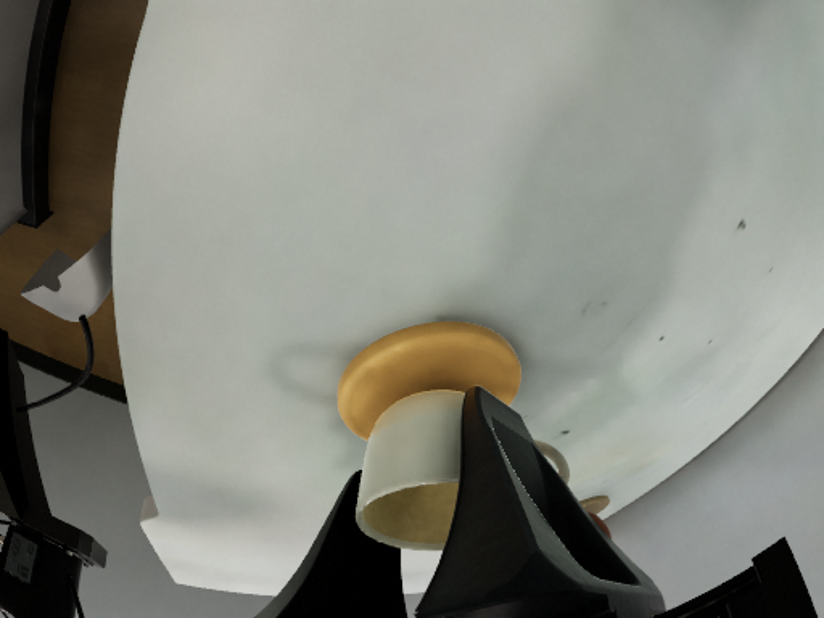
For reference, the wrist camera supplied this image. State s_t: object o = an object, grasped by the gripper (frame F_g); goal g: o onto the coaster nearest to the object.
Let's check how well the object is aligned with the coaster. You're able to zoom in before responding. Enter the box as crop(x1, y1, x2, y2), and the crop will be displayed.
crop(220, 250, 530, 560)
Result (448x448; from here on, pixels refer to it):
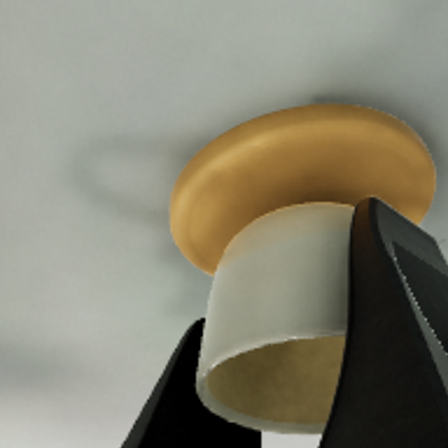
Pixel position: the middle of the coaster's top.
(307, 219)
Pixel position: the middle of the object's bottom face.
(315, 257)
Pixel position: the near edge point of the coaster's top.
(285, 126)
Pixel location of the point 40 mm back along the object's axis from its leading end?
(322, 394)
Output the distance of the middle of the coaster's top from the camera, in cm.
14.8 cm
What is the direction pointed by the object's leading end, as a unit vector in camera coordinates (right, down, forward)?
[0.00, -0.55, 0.84]
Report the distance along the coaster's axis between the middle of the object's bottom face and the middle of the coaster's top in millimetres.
10.3 mm
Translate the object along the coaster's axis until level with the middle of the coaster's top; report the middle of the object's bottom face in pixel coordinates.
(307, 226)
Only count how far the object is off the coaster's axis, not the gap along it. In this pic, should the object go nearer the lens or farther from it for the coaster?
Nearer
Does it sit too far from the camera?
Yes.
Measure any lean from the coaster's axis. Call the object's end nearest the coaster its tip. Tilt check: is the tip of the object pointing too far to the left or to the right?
right
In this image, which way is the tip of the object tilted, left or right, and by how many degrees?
Right, 8.1 degrees
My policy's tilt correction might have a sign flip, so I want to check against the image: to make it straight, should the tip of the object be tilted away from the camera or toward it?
The tip should be tilted toward the camera.
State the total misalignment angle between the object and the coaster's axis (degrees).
12.0°
